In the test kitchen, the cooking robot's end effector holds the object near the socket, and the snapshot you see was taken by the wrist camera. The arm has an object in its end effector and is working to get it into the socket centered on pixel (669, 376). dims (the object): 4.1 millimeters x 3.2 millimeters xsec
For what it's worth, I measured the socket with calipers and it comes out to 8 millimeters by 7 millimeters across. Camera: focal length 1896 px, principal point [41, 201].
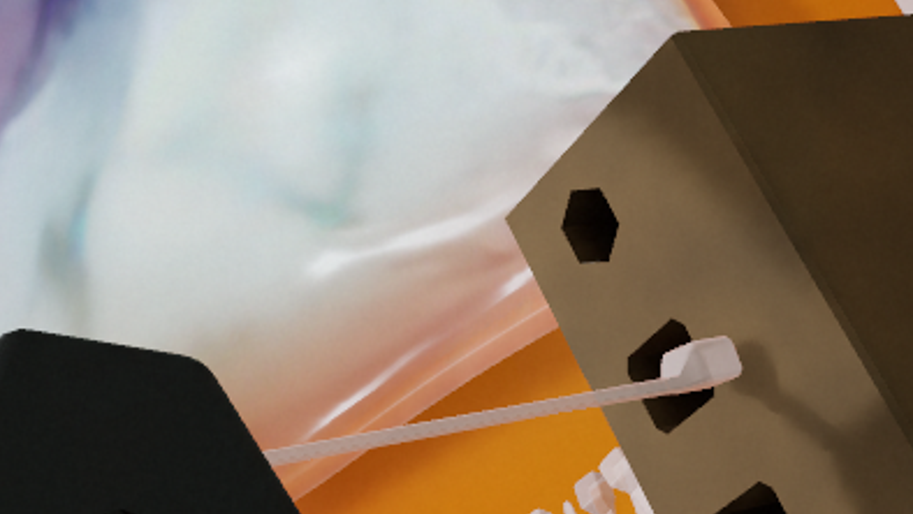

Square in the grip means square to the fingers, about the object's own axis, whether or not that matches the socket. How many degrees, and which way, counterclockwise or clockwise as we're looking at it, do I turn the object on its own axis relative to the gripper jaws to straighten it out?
17 degrees counterclockwise

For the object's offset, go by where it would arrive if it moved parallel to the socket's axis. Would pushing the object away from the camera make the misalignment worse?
No

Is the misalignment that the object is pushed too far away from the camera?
No

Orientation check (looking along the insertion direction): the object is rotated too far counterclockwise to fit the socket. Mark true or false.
False
